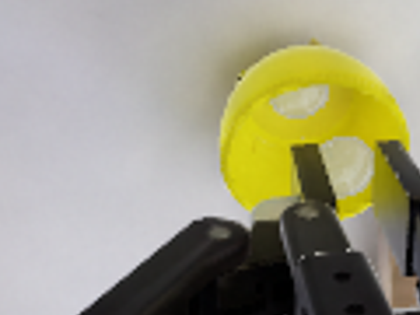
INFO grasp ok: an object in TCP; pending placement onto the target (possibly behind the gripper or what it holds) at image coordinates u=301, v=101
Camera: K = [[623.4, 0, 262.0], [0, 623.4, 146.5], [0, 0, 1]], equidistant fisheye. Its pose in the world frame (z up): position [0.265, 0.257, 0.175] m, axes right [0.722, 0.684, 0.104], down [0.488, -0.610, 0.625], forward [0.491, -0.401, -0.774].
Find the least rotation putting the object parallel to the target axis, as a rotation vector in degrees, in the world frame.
[1, 3, 0]
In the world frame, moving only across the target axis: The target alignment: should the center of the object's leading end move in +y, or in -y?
-y
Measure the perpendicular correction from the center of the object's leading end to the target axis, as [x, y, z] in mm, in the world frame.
[-2.7, -5.6, 0.0]
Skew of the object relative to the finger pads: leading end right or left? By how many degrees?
Can't tell exactly from this view: somewhere between 13.0° left and 18.0° right. A closer look or another angle would help.
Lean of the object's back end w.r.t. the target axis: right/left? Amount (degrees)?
Left, 0.8°
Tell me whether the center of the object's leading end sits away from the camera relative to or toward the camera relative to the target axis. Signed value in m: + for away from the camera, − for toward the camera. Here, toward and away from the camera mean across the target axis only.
-0.0005
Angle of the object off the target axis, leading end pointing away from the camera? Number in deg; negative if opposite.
3.4
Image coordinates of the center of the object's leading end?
(340, 162)
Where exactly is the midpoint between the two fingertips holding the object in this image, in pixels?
(343, 175)
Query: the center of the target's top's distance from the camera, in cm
20.3 cm
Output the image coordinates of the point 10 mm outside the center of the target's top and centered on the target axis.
(306, 119)
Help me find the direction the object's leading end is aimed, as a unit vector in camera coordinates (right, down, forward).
[-0.07, -0.58, 0.81]
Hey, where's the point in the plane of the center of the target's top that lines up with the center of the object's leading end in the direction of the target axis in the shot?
(319, 95)
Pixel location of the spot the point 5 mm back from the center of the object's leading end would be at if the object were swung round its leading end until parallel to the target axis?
(344, 173)
